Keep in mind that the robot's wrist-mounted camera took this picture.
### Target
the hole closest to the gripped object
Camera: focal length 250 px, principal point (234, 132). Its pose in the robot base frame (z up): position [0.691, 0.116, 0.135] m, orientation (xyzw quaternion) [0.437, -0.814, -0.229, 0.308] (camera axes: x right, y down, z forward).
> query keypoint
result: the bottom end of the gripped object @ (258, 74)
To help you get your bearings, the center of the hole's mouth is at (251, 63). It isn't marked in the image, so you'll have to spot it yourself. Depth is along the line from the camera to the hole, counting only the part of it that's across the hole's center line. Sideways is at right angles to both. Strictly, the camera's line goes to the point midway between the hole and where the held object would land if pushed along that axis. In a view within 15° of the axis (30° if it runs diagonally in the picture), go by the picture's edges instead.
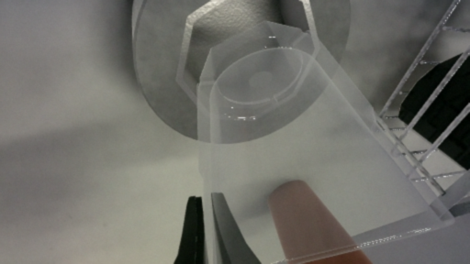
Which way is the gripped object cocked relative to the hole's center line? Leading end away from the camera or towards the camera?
Towards

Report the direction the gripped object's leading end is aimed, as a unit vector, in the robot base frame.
[0.25, -0.21, -0.95]

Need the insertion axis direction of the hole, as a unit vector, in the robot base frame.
[0.00, 0.00, -1.00]

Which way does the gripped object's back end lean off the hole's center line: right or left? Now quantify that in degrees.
Left, 14°

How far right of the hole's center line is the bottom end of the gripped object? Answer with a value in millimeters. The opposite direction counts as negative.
-0.6

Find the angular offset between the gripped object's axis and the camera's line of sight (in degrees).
51°

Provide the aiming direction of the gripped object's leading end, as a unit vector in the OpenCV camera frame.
[-0.21, -0.86, 0.47]

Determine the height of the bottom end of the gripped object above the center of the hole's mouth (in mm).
11.0 mm

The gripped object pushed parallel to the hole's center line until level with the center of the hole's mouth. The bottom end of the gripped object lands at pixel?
(251, 65)

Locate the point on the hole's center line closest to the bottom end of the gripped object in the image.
(259, 72)

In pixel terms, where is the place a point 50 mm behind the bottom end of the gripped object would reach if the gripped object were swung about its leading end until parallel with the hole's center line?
(305, 135)

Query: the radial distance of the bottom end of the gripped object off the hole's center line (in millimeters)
1.0 mm
